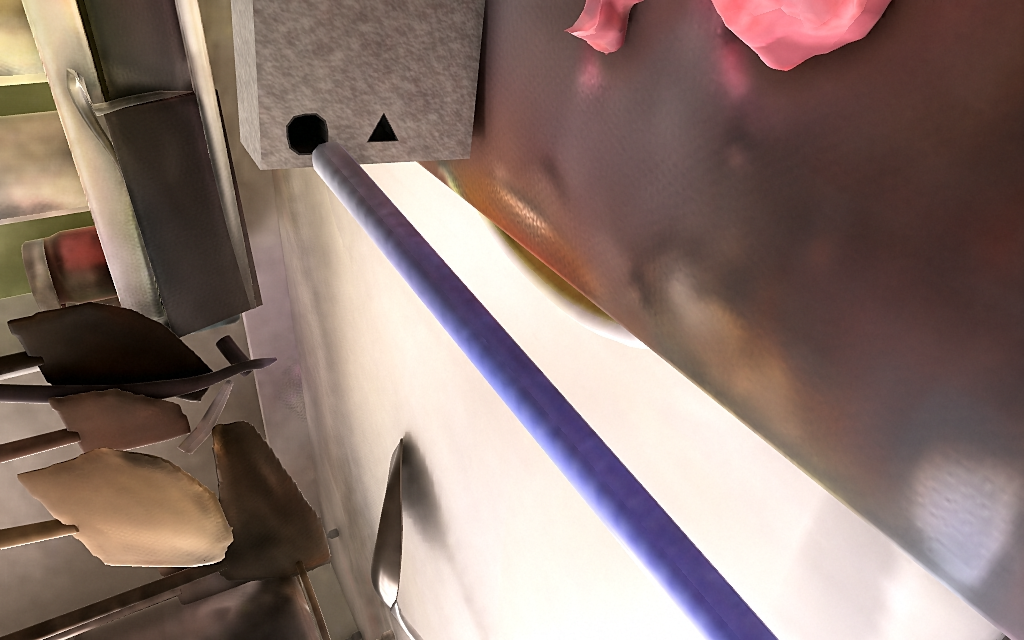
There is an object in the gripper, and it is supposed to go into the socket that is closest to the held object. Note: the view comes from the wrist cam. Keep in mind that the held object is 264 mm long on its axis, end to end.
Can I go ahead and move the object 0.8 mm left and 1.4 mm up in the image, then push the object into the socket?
No. Swing the object's back end 4° left and 9° up in the image, pivoting on its leading end. Then make that move, and guide it straight in.

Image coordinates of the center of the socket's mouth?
(307,134)

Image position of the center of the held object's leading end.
(325,154)

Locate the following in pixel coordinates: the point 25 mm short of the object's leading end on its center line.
(378,216)

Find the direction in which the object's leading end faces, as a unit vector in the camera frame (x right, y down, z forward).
[-0.55, -0.60, 0.59]

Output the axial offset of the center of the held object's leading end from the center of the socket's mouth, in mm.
9.6

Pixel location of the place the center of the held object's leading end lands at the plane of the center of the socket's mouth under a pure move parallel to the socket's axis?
(312,140)
